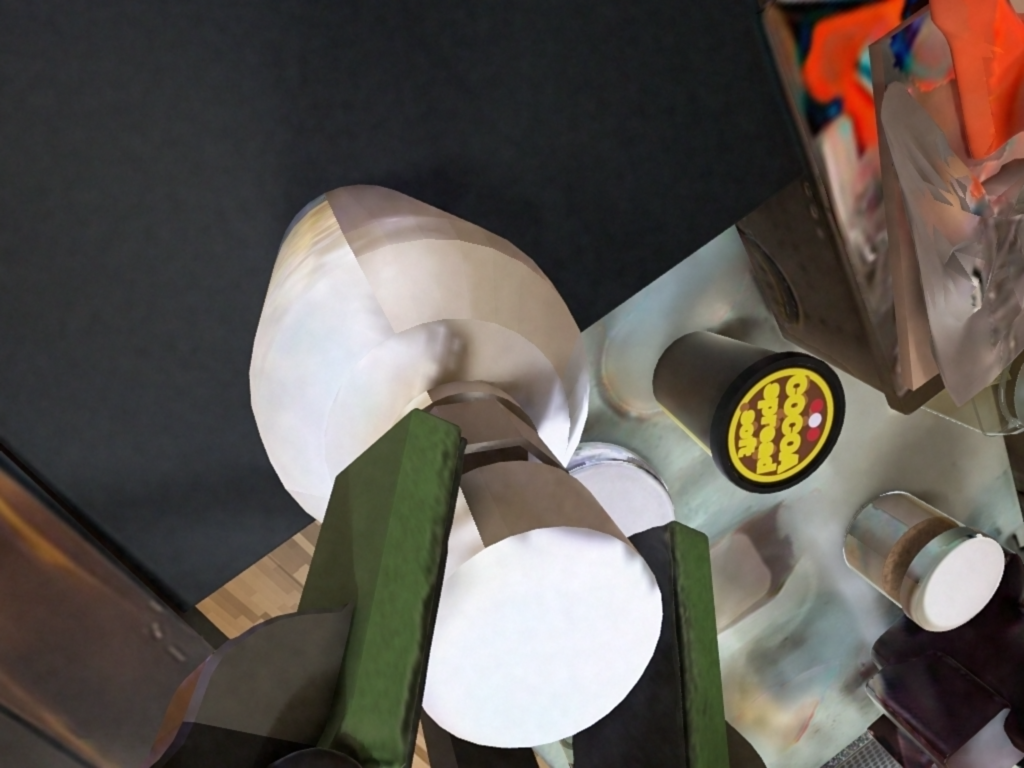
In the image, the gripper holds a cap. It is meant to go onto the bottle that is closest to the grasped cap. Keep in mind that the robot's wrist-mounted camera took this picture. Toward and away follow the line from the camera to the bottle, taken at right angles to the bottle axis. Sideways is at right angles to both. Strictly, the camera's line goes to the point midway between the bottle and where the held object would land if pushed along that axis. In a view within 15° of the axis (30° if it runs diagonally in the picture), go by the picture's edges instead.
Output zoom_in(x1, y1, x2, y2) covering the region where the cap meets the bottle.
zoom_in(310, 360, 660, 710)
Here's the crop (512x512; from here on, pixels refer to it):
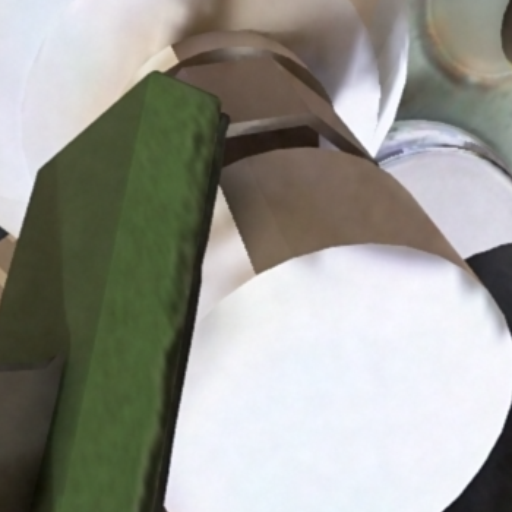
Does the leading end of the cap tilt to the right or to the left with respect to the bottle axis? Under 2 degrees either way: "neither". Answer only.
neither
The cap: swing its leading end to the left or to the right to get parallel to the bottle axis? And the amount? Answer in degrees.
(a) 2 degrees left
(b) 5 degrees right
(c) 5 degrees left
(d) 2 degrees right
a
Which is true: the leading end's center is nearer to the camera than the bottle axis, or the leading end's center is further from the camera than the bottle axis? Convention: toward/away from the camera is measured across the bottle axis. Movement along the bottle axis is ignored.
Further
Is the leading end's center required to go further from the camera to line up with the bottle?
No
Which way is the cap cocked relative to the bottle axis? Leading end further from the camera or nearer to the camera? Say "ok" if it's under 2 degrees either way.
ok
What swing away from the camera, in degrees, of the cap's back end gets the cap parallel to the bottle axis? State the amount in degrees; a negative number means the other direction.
1
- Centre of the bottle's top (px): (266, 227)
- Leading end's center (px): (285, 292)
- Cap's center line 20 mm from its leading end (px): (345, 426)
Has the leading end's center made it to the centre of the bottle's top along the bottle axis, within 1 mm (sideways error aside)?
No
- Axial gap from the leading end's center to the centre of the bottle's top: 6 mm
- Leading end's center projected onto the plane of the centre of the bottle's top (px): (269, 260)
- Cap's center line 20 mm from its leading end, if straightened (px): (352, 427)
